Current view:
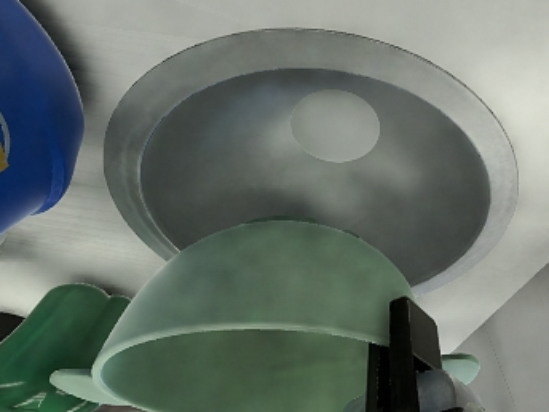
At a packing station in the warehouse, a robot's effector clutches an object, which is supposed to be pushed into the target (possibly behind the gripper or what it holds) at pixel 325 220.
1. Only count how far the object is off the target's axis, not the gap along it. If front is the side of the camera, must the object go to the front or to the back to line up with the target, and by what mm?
To the front, 30.5 mm.
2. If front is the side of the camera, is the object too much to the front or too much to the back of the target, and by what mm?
Too much to the back, 30.5 mm.
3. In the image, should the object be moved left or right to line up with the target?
Right
